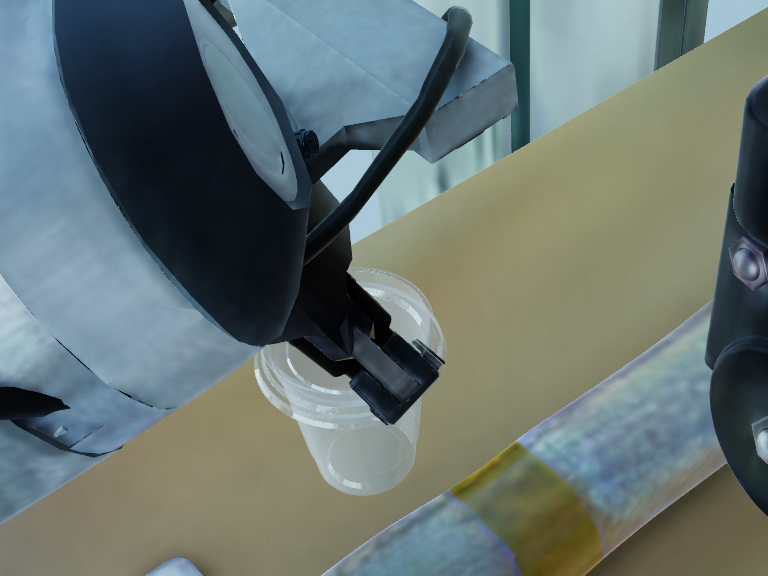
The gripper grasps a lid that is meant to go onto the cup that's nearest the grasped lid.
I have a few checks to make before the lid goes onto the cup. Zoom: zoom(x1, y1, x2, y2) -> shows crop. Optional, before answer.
zoom(240, 220, 560, 540)
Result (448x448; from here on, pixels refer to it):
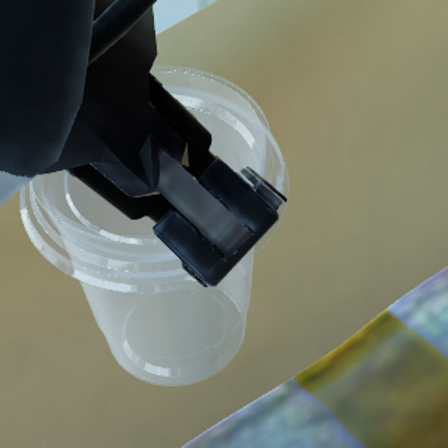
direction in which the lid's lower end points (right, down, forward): [0.06, 0.72, 0.69]
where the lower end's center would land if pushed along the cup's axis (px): (155, 198)
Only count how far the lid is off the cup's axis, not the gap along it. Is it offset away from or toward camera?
Toward
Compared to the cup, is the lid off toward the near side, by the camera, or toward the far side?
Toward the near side, 25.6 mm.
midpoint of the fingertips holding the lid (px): (233, 227)
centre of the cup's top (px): (148, 148)
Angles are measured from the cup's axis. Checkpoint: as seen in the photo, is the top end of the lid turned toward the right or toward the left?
right
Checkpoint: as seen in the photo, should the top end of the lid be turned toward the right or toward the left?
left
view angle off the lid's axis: 43°
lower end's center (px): (154, 188)
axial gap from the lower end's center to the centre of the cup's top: 5.1 mm
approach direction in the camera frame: [0.09, 0.72, 0.68]
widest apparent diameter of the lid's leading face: 270 px
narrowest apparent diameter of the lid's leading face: 198 px
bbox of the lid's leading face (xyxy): [19, 95, 288, 293]
